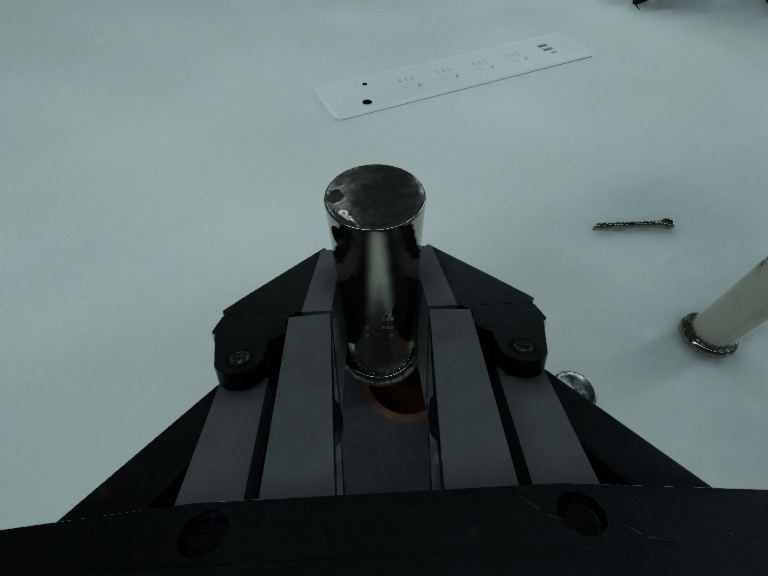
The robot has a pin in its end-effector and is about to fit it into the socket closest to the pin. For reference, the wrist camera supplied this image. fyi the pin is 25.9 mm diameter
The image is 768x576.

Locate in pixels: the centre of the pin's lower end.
[380, 350]
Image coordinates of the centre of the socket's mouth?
[406, 375]
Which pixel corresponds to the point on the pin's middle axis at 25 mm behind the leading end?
[379, 308]
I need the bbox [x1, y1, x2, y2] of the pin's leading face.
[341, 317, 420, 388]
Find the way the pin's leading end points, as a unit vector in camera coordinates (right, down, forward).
[0.01, 0.60, 0.80]
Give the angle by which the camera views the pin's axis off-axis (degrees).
27.4
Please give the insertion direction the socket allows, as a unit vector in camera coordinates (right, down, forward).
[0.01, 0.60, 0.80]
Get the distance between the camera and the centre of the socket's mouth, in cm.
14.0 cm
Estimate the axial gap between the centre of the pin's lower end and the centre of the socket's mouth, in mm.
14.7
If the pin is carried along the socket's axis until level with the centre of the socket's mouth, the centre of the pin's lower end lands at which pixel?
[381, 370]
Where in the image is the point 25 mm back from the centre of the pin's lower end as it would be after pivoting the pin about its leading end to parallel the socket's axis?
[379, 307]
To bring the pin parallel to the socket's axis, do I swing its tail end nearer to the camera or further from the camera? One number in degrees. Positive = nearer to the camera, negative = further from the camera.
-0.4
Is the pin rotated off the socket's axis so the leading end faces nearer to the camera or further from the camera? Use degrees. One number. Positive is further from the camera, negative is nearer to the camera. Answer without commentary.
0.4
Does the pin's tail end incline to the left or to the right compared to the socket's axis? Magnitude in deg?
0.2 deg left
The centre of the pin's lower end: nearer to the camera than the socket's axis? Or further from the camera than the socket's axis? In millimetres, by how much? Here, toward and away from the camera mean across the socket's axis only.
1.9 mm further
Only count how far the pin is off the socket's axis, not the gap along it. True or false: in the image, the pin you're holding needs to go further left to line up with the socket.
False
